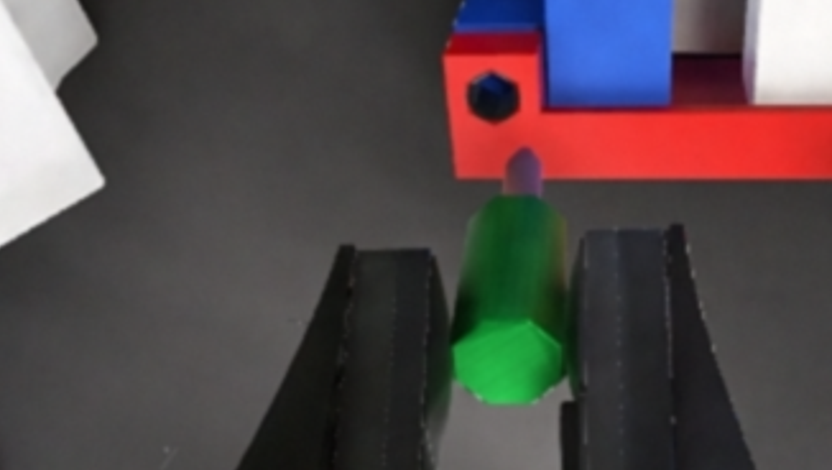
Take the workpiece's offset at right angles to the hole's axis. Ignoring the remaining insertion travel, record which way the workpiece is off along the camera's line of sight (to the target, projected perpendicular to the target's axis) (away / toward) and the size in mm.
Away, 3.7 mm

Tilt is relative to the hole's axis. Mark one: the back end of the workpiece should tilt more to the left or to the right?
left

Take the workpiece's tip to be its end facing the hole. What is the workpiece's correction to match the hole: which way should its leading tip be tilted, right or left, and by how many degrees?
Right, 3 degrees

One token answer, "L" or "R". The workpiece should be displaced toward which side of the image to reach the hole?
L

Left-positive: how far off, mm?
-7.5 mm

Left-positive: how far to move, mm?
7.5 mm
